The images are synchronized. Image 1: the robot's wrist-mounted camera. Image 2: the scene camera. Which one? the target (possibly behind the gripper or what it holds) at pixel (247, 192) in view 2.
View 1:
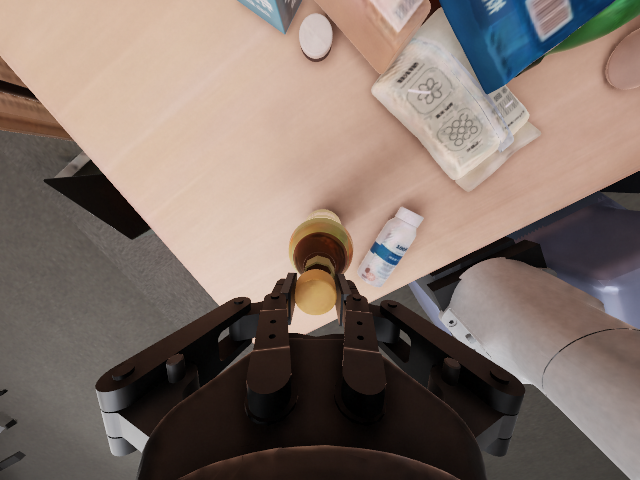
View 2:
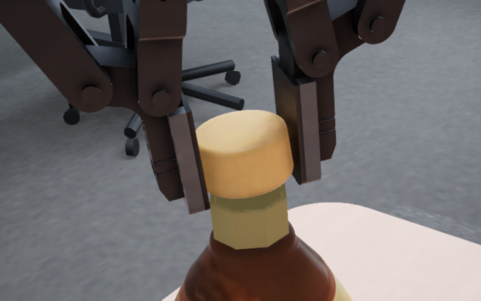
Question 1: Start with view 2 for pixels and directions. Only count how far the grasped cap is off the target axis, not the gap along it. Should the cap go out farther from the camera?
No
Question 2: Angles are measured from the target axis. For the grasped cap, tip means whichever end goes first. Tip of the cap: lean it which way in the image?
Left
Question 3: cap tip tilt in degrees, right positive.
4
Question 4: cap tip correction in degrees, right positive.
-4
